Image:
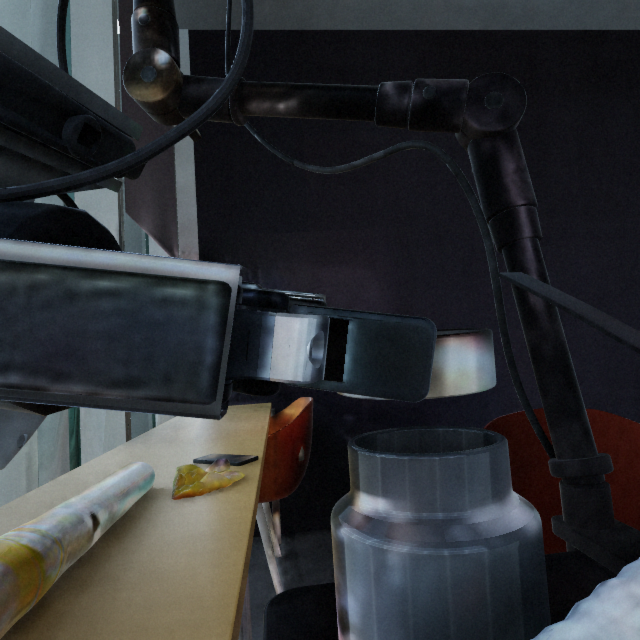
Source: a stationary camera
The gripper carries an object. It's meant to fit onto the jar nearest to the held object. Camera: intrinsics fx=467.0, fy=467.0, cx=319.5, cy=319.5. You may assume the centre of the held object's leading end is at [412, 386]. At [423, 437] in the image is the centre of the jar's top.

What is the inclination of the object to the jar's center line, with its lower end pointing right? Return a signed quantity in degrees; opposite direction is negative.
0
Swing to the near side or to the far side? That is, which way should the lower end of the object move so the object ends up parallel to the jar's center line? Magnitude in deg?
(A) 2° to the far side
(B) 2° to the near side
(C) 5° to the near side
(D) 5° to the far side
C
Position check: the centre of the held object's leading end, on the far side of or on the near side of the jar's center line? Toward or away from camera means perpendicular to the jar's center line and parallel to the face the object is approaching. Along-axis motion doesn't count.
far side
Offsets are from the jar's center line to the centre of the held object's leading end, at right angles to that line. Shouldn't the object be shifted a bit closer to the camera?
Yes
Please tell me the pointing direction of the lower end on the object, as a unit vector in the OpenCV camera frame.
[0.08, 1.00, -0.01]
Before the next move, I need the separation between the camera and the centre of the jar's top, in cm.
14.9 cm
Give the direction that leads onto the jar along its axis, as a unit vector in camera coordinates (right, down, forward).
[0.07, 0.99, -0.09]
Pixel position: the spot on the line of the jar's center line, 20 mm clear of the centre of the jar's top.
[417, 370]
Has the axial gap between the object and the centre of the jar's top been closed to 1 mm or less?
no
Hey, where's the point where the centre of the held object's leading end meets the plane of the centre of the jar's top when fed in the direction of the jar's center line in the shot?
[416, 434]
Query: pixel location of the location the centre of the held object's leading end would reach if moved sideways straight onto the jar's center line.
[419, 387]
